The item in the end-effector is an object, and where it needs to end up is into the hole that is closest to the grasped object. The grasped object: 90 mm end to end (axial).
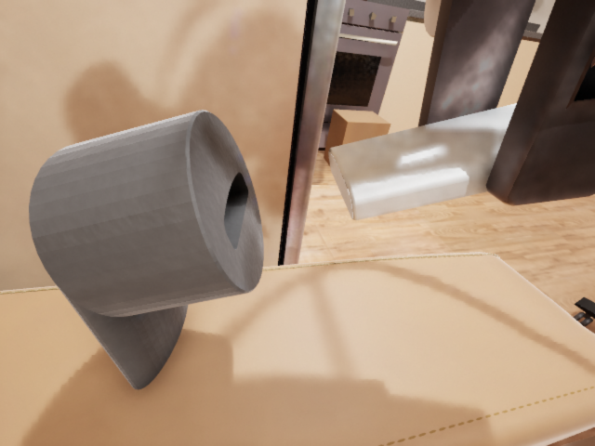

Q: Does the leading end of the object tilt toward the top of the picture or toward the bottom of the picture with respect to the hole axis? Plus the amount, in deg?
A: 0 degrees
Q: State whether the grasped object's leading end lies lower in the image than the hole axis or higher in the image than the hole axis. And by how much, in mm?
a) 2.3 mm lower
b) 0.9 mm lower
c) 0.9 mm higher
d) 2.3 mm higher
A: c
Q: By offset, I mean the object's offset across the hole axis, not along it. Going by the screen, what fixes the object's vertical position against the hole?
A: Bring it lower
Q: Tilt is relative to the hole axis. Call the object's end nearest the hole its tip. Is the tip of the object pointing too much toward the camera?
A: Yes
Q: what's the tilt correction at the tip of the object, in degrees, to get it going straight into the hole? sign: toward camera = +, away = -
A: -2°
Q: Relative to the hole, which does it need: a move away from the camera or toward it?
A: away
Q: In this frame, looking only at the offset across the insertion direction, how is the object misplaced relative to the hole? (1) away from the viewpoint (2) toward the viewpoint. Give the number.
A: 2
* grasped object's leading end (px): x=338, y=176
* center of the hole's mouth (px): x=237, y=203
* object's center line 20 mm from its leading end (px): x=409, y=160
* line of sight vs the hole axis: 73 degrees
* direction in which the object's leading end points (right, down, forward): [-0.97, 0.22, 0.06]
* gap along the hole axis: 30.7 mm
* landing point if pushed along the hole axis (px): x=233, y=200
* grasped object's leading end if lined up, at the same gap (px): x=337, y=179
